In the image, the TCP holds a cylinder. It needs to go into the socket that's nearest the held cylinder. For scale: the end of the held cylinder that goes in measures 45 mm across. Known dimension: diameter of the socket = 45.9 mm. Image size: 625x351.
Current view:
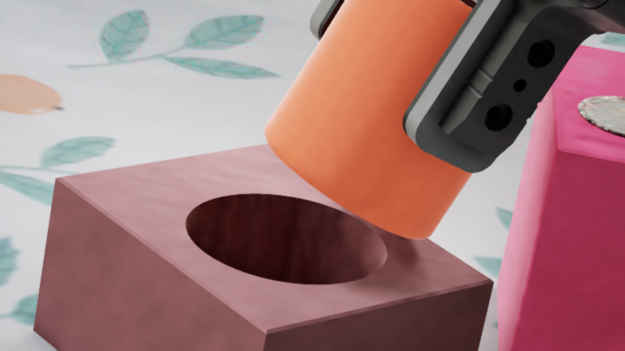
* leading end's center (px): (345, 185)
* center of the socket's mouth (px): (286, 237)
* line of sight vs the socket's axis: 65°
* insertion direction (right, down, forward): [-0.18, 0.90, 0.40]
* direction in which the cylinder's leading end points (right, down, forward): [-0.54, 0.82, 0.21]
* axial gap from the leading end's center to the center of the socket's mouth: 13 mm
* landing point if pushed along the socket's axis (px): (334, 237)
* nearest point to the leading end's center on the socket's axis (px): (296, 184)
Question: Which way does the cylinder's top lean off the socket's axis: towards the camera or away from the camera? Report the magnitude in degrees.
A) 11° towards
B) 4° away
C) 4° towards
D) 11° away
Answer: D
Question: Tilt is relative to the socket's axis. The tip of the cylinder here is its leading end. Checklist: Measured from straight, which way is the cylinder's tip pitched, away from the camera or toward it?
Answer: The tip is pitched 11° toward the camera.
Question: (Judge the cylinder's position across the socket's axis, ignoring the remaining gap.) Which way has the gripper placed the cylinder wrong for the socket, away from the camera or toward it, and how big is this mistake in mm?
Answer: Away from the camera, 5 mm.
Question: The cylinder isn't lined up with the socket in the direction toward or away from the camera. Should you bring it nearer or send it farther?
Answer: Nearer
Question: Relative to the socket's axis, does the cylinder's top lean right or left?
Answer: right
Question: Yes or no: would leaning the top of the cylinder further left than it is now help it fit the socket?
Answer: yes
